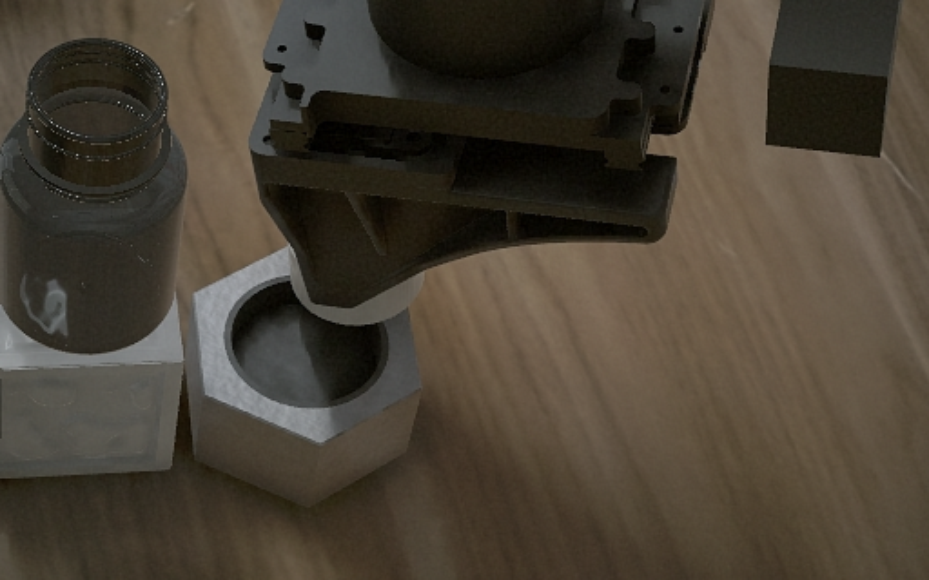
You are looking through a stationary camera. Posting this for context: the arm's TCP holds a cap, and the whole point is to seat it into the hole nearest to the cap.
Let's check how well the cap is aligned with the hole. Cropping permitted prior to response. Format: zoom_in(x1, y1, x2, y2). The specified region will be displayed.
zoom_in(200, 110, 650, 560)
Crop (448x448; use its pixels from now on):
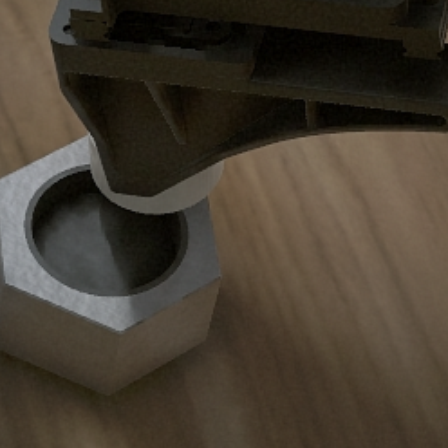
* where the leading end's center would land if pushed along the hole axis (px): (153, 178)
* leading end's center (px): (157, 161)
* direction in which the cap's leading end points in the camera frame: [0.00, 0.62, 0.78]
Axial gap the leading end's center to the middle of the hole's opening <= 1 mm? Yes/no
no
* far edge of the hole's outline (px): (118, 170)
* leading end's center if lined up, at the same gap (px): (110, 211)
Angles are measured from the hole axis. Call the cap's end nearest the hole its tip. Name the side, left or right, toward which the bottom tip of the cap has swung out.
right
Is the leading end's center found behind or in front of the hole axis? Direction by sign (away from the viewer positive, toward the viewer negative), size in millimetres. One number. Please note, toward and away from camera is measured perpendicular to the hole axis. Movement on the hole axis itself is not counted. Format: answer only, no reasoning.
20.4
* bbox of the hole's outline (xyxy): [31, 169, 181, 291]
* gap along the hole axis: 8.1 mm
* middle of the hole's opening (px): (106, 228)
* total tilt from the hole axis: 9.4 degrees
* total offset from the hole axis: 22.8 mm
